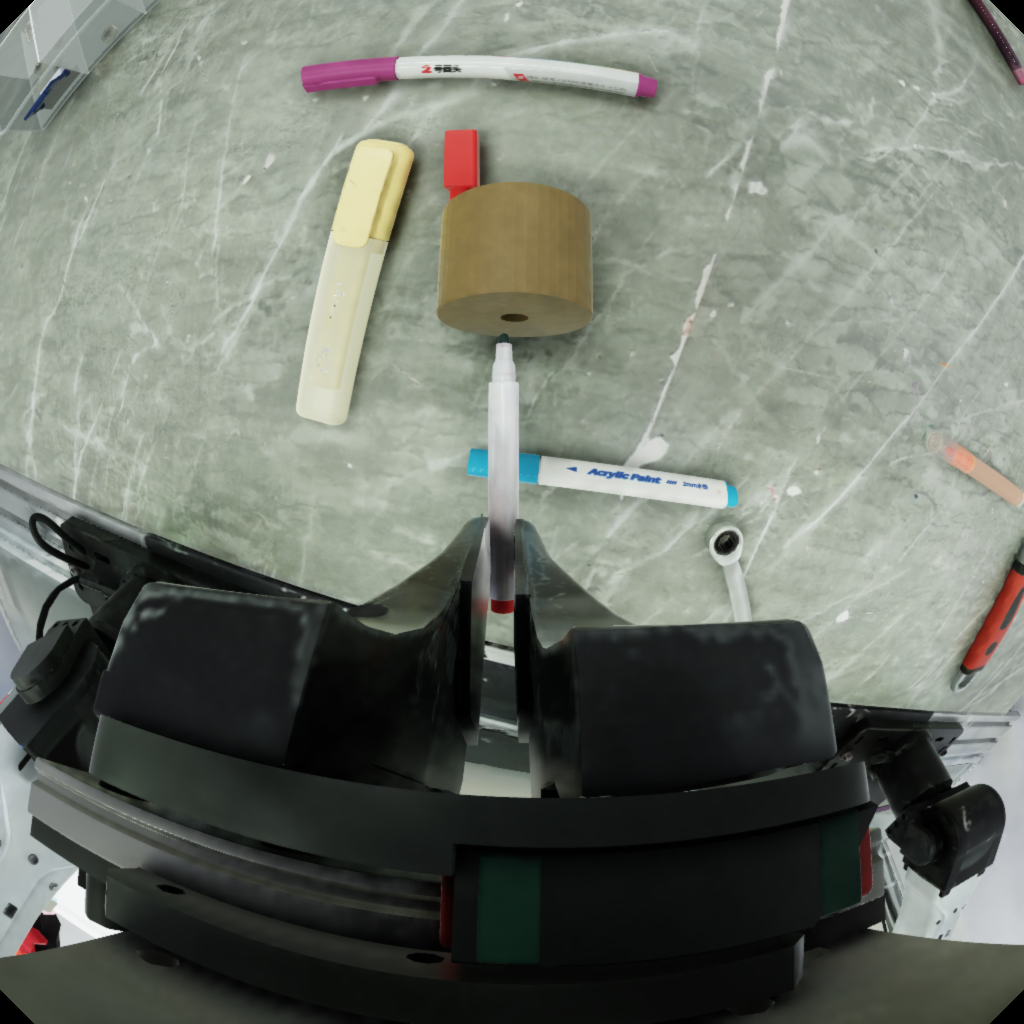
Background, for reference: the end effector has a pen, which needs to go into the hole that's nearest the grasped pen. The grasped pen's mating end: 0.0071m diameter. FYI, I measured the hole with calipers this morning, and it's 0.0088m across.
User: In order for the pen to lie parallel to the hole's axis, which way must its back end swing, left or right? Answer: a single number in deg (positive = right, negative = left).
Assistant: -1
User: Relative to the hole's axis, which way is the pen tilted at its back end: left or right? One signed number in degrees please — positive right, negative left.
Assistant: 1
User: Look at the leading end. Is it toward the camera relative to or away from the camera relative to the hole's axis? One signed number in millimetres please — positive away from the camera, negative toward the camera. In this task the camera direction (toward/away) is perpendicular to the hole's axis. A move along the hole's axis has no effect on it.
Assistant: -2.2
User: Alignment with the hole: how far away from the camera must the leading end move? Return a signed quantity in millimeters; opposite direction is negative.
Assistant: 2.2
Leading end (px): [504, 333]
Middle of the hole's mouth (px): [514, 317]
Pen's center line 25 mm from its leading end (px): [503, 413]
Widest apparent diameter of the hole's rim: 28 px
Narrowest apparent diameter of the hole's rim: 8 px
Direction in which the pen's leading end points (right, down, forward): [0.00, -0.99, -0.12]
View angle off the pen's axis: 76 deg
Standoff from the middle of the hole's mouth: 5.9 mm
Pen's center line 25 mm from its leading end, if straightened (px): [502, 413]
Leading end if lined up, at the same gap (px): [514, 335]
